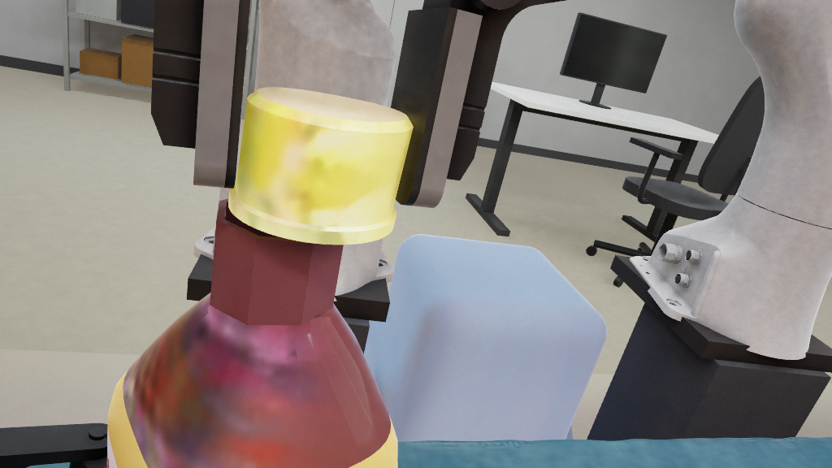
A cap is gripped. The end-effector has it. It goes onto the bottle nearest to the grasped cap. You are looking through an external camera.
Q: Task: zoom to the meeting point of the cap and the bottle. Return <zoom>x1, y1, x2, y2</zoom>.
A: <zoom>140, 20, 450, 330</zoom>
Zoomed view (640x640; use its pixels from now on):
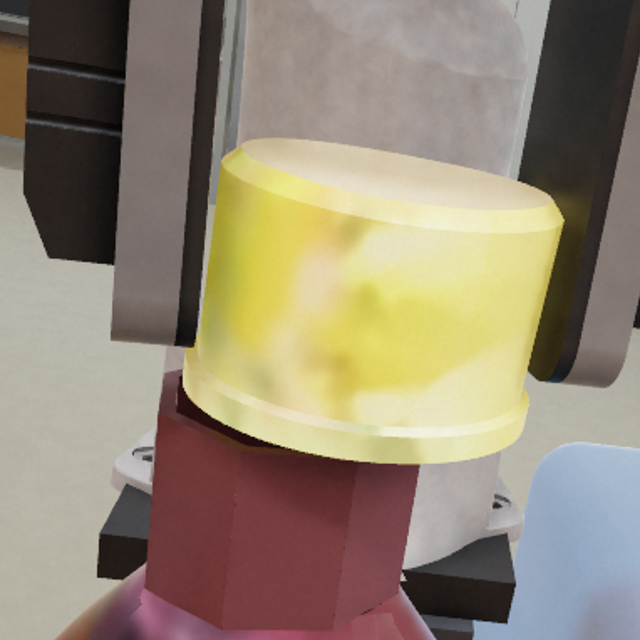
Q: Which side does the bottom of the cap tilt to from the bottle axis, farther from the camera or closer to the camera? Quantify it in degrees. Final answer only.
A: 1 degree closer
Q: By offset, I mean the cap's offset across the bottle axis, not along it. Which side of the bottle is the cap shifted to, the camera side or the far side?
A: The camera side, 5.0 mm.
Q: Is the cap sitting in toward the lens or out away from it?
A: in
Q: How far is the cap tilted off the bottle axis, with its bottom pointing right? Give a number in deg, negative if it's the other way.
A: 0
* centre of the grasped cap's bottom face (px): [358, 399]
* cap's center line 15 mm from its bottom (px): [382, 253]
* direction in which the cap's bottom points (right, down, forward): [-0.22, 0.91, 0.35]
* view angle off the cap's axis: 70 degrees
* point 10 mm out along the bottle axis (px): [305, 310]
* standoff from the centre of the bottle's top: 3.3 mm
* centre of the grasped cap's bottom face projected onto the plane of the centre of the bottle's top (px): [353, 430]
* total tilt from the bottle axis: 1 degree
